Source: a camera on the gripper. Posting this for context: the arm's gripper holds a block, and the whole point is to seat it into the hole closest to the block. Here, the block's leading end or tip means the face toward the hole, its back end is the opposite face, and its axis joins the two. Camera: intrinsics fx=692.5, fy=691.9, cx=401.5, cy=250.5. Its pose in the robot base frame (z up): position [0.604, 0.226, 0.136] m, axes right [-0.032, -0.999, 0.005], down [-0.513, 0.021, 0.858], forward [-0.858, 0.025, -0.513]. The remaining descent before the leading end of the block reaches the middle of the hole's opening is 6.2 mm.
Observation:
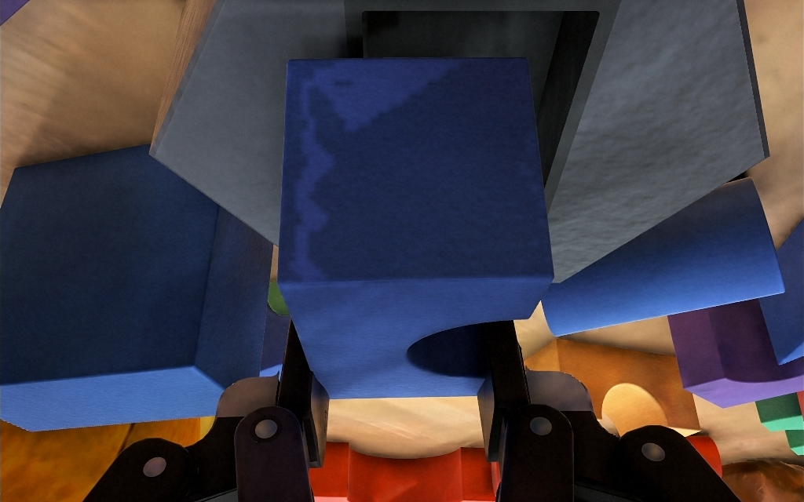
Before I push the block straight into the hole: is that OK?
Not yet. Tilt the block's back end 7.4° toward the camera, pivoting on its leading end. Move the block 12.4 mm right and 2.8 mm away from the camera. Then guide it straight in.

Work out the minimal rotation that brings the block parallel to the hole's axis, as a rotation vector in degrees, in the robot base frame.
[-1, 7, 0]

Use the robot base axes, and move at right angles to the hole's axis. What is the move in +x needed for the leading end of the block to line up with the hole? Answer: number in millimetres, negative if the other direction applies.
-2.5

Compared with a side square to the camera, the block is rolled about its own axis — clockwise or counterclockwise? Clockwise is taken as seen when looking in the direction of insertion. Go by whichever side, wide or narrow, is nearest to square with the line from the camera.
Clockwise

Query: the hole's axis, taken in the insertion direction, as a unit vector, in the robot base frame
[0.00, 0.00, -1.00]

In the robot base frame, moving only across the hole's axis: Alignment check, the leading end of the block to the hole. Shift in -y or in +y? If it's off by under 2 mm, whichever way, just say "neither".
-y
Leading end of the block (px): x=401, y=175
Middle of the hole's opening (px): x=461, y=157
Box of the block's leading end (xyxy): [285, 53, 528, 250]
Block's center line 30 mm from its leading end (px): x=406, y=316
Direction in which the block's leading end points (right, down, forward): [-0.03, -0.92, 0.40]
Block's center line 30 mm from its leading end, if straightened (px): x=402, y=308
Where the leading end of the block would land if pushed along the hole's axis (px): x=401, y=151
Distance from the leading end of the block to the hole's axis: 12.7 mm
